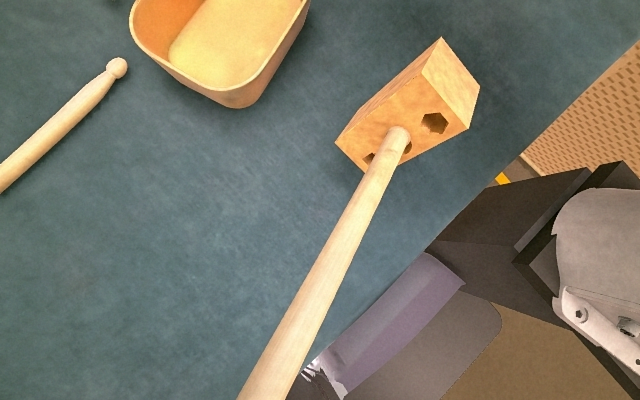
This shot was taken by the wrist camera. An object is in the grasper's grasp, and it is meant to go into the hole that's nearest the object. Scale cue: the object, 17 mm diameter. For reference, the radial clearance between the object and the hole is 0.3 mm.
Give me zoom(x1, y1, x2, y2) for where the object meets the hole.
zoom(340, 110, 440, 210)
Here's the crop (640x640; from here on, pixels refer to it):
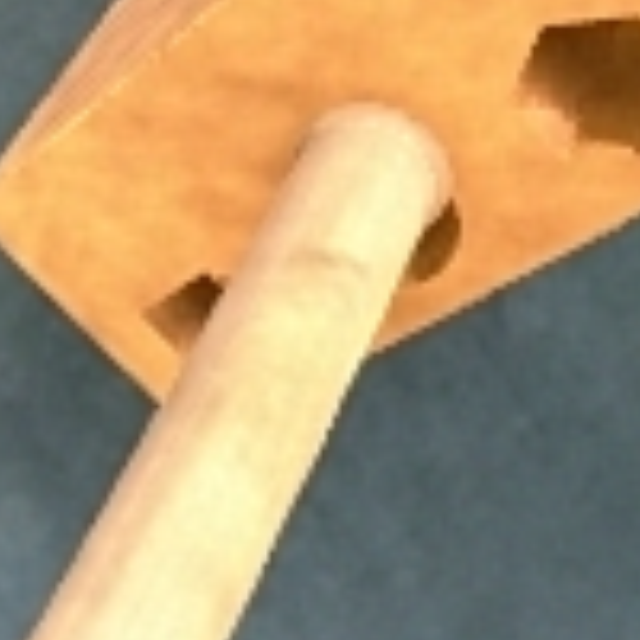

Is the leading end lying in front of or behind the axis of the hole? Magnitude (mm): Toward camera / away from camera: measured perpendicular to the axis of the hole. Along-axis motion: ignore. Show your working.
Leading end at (370, 173), hole at (379, 223)
Gap along the axis ≈ 1.8 mm
Pushed straight in, it lands at (374, 164)
Its miss has a component of 52.6 px toward the viewer
Scale that way ≈ 7.57 px/mm
Offset = 52.6 / 7.57 = 6.9 mm
=> 6.9 mm in front

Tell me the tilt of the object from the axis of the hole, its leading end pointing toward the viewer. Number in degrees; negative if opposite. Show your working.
Leading end at (370, 173)
50 mm back along its center line: (206, 485)
If it were straight, that would be at (207, 485)
The difference has a component of 0.9 px away from the viewer
At about 7.32 px/mm, that's 0.9 / 7.32 = 0.1 mm
Its tail end leans asin(0.1 / 50) = 0° that way
=> 0

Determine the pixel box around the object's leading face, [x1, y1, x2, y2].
[292, 103, 450, 239]

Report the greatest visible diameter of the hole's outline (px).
162

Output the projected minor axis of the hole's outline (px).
129

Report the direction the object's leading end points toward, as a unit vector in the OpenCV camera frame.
[0.46, -0.70, 0.55]

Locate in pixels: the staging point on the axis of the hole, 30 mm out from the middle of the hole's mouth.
(292, 397)

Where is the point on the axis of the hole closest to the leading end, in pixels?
(374, 232)
